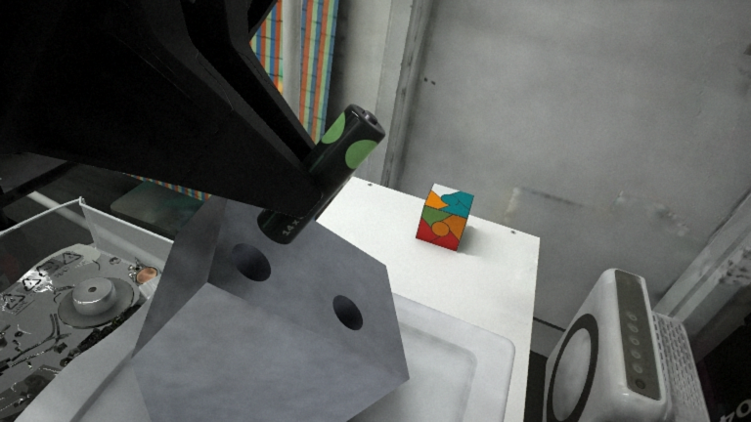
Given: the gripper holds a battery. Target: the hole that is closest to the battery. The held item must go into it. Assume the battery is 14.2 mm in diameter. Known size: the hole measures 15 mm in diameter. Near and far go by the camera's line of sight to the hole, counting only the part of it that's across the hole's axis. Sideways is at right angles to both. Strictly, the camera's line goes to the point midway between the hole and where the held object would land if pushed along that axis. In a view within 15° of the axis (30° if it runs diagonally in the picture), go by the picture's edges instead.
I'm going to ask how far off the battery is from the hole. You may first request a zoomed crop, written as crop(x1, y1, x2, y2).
crop(190, 90, 390, 290)
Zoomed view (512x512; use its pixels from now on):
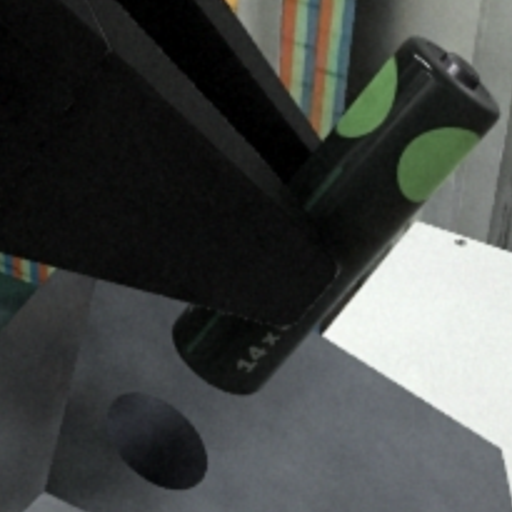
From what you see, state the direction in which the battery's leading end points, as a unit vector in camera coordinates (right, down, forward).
[-0.65, 0.68, 0.34]
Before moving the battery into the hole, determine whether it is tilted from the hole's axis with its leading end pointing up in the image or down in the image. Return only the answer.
down
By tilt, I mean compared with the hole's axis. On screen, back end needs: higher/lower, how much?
Lower, 4°
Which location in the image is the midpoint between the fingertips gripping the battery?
[332, 276]
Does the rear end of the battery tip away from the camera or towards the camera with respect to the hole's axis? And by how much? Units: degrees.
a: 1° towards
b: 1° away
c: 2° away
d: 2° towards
c
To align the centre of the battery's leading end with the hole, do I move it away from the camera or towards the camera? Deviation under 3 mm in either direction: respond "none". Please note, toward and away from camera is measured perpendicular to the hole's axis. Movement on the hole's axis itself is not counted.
towards
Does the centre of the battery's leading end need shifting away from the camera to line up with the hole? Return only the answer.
no
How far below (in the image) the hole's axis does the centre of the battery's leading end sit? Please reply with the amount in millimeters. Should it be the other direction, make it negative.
-2.3
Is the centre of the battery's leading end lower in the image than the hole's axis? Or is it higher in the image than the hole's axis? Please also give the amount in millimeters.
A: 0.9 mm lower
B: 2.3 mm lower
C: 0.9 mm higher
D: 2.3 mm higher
D
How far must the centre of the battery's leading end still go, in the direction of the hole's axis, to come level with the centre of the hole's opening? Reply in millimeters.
8.5 mm
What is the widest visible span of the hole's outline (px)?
119 px
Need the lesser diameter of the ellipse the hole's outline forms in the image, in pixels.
74 px
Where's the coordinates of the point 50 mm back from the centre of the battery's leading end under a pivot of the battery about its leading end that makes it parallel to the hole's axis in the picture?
[480, 93]
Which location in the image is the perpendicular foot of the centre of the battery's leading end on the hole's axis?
[198, 400]
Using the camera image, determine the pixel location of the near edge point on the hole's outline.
[130, 468]
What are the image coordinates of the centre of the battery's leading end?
[215, 358]
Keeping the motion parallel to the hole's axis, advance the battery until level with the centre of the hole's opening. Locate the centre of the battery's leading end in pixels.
[177, 396]
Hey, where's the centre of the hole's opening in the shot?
[158, 440]
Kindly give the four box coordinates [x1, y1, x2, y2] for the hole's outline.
[105, 392, 207, 490]
